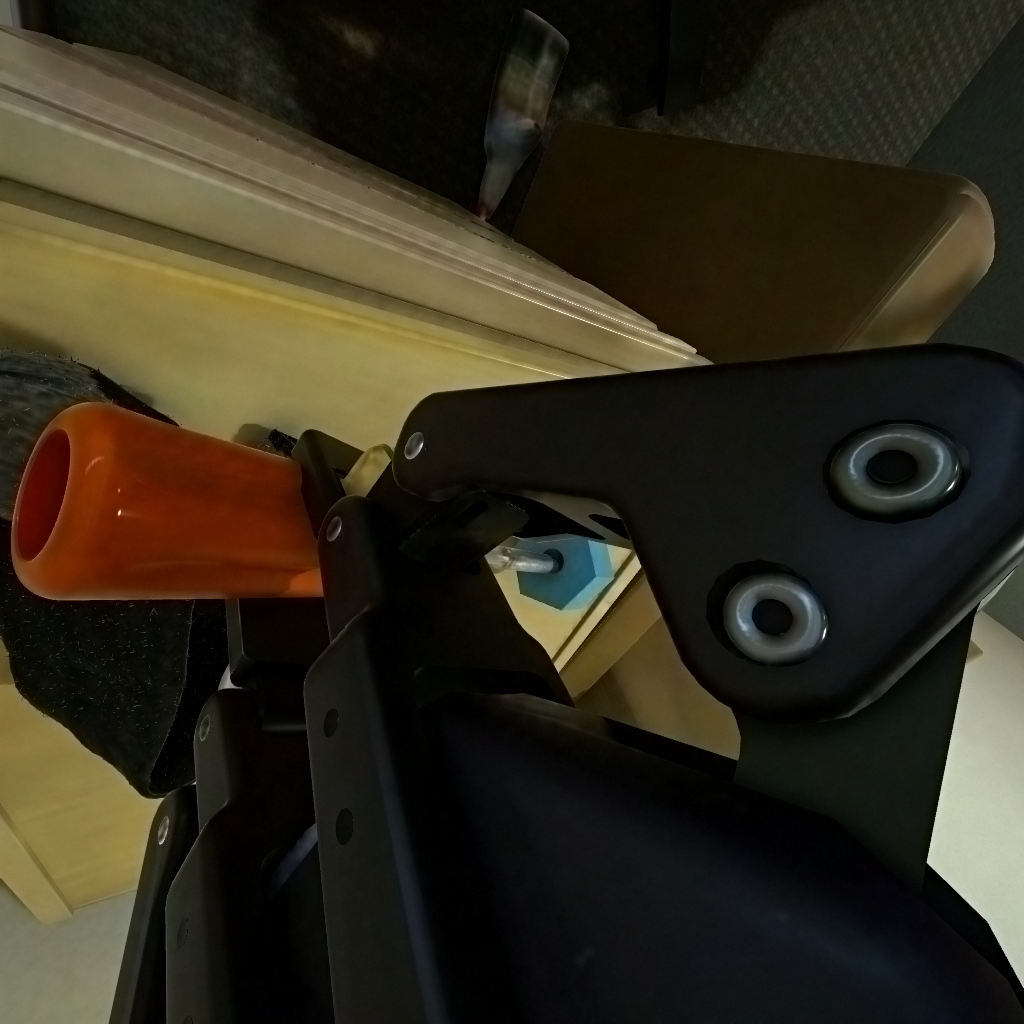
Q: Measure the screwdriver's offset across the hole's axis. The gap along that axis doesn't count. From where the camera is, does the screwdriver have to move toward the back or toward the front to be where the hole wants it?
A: back
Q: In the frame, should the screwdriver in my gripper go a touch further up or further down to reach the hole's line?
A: up
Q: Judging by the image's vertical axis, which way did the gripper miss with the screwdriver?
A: Down
